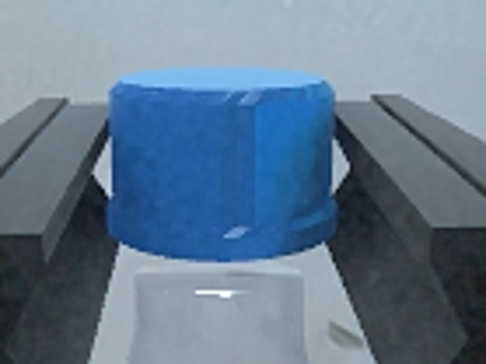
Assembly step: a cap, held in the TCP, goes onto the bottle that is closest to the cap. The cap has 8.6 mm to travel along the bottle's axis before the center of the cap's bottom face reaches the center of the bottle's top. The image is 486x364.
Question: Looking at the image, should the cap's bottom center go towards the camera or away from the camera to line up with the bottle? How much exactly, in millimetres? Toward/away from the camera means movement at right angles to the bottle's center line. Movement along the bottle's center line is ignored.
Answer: Unclear from this view: probably between 2 mm towards and 10 mm away. A closer look or another angle would help.
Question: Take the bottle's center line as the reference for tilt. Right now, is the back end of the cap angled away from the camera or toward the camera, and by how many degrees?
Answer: Toward the camera, 10 degrees
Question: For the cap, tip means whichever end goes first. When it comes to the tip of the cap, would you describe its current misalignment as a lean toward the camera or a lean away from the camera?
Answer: Away
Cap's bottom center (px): (221, 222)
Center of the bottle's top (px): (218, 274)
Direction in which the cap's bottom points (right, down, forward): [0.00, 0.95, 0.30]
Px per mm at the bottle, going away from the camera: 1.4
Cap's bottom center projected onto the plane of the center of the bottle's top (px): (221, 281)
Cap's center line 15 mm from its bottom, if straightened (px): (222, 117)
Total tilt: 10°
